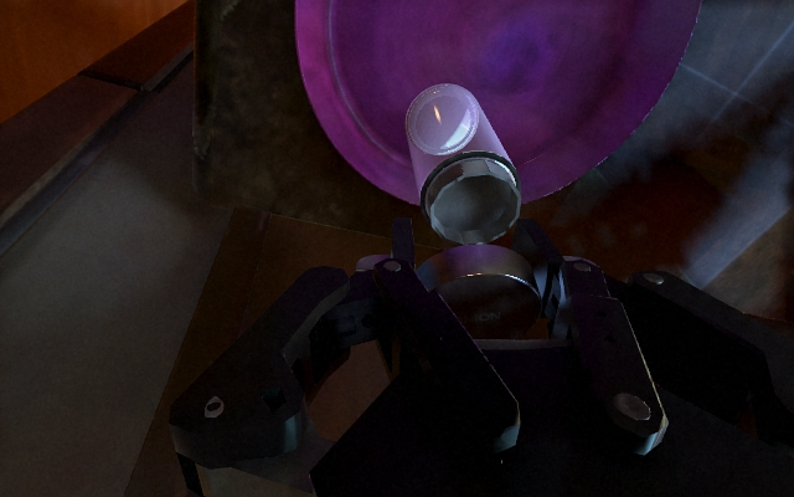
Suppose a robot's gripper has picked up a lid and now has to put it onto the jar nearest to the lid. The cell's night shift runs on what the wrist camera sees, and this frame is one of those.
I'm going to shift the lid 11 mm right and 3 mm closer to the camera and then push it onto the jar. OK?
Not yet. Swing the lid's back end 4.3 degrees right and 3.6 degrees closer to the camera, pivoting on its leading end. Then make that move, and guide it straight on.
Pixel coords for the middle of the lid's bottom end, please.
(470, 287)
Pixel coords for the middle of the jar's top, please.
(475, 211)
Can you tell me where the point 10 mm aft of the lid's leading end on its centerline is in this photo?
(474, 310)
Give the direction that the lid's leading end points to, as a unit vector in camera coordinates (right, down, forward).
[-0.02, -0.71, 0.70]
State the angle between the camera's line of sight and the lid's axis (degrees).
51.6
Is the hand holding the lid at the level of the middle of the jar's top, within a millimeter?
No
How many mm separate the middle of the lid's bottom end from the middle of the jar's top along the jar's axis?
36 mm
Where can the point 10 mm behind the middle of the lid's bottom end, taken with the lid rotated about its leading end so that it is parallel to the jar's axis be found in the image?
(476, 309)
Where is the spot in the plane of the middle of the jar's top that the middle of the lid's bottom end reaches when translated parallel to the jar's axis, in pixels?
(452, 225)
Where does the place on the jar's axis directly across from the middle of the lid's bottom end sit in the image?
(498, 273)
